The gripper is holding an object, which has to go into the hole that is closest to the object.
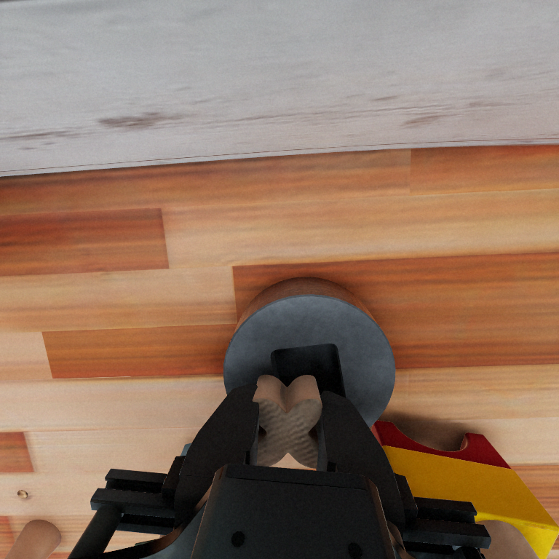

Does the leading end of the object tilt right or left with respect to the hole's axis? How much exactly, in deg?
left, 1 deg
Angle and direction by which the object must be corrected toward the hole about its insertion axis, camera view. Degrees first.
8° counterclockwise
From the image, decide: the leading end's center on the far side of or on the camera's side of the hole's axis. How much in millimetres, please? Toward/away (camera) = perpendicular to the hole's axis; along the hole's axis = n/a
far side, 10.5 mm
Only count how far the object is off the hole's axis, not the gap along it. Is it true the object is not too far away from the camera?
No
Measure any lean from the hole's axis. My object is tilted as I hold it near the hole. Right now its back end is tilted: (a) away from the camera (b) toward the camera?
b
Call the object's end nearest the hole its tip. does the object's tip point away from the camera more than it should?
yes
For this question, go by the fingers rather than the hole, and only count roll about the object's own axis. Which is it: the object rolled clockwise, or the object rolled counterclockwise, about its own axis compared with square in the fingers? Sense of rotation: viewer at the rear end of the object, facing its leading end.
counterclockwise
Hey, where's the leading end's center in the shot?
x=288, y=404
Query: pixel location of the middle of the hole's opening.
x=308, y=377
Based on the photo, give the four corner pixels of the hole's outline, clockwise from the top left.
x=268, y=350, x=337, y=340, x=346, y=403, x=281, y=411
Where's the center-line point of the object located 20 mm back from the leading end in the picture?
x=288, y=427
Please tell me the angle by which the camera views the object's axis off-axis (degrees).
23 deg
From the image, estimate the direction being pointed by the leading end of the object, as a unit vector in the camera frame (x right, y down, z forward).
[0.03, -0.03, 1.00]
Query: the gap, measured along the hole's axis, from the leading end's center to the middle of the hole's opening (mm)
3.2 mm
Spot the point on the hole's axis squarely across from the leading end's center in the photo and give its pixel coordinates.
x=308, y=381
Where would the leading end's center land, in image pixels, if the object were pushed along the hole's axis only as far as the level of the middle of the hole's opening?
x=288, y=399
